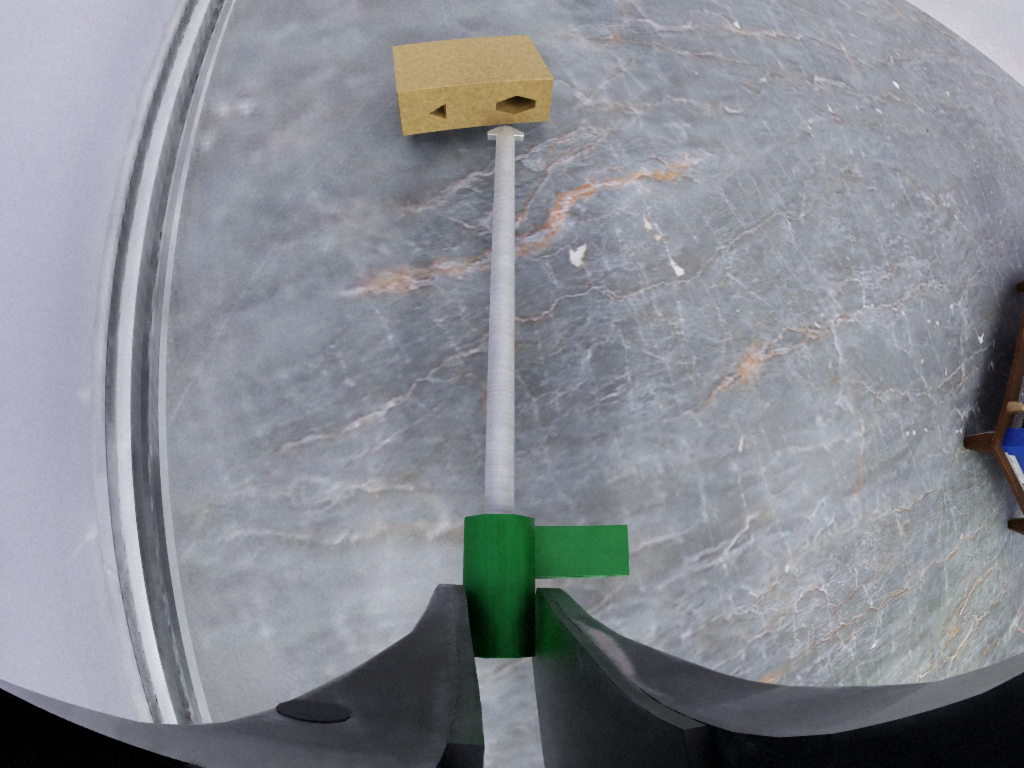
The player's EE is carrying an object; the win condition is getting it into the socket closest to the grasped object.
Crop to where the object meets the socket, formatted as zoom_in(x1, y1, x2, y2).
zoom_in(430, 60, 590, 220)
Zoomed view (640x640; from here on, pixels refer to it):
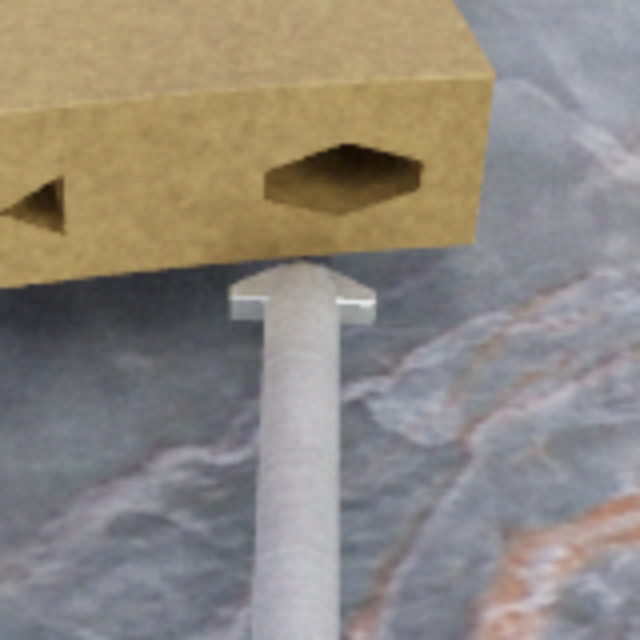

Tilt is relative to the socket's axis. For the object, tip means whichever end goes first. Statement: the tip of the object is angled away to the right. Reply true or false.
true

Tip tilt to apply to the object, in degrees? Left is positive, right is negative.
+12°

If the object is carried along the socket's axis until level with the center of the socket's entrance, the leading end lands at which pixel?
(296, 258)

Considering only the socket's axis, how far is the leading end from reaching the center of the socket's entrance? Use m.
0.003 m

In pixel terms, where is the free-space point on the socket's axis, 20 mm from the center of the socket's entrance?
(391, 293)

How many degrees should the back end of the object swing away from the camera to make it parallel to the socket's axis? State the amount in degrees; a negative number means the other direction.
5

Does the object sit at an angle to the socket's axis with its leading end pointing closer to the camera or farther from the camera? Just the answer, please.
farther

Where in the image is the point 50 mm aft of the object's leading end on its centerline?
(295, 618)

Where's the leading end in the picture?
(302, 274)

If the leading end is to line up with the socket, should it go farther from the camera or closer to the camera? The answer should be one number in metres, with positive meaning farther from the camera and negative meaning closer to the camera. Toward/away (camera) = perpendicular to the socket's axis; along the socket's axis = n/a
-0.007

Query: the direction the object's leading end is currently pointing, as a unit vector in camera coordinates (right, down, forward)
[0.00, -0.90, 0.44]
